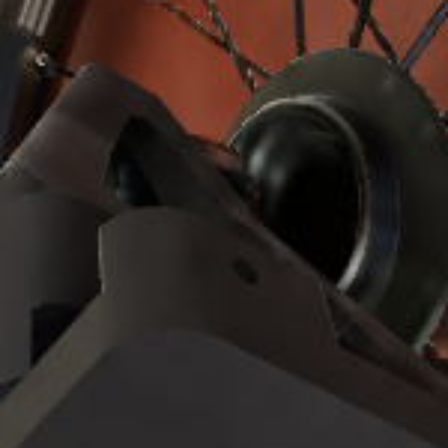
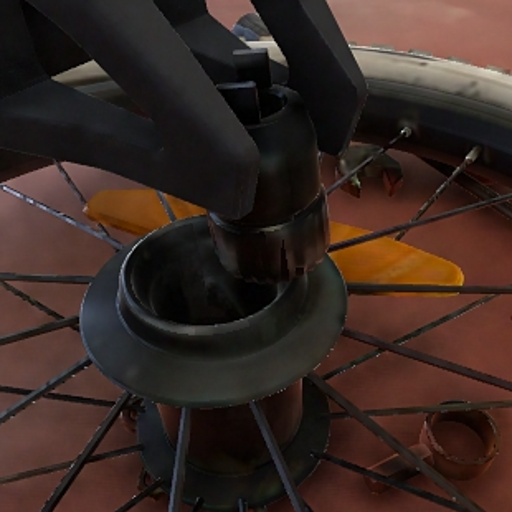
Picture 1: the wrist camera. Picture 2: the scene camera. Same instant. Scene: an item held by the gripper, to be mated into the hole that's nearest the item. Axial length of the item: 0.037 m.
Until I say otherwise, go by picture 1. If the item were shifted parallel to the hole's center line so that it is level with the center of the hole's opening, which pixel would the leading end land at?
[224, 211]
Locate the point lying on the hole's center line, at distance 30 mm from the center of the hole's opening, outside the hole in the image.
[136, 183]
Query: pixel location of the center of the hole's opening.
[279, 211]
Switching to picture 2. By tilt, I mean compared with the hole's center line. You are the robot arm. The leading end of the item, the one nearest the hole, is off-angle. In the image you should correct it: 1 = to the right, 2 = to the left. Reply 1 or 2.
2
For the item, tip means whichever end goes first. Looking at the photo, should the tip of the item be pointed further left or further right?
It should be pointed further left.
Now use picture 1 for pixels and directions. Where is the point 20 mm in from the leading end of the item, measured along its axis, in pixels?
[128, 193]
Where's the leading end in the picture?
[212, 209]
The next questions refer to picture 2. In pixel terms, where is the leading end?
[274, 250]
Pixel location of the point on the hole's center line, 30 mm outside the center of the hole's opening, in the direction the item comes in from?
[190, 128]
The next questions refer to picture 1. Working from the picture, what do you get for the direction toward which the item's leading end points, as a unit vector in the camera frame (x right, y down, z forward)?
[0.73, 0.27, 0.63]
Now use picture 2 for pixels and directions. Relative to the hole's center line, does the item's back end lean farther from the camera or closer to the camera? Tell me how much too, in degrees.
Farther, 1 degree
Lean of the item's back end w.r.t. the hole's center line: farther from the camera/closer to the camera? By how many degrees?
Farther, 1 degree
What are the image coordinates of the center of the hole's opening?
[211, 264]
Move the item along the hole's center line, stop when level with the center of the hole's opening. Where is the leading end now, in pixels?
[275, 261]
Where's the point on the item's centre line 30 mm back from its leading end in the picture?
[250, 110]
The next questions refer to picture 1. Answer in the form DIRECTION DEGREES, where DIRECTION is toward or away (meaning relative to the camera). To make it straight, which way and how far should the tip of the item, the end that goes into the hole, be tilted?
toward 6
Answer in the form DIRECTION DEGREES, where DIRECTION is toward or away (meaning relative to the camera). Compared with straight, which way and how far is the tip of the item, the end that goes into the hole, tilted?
away 6
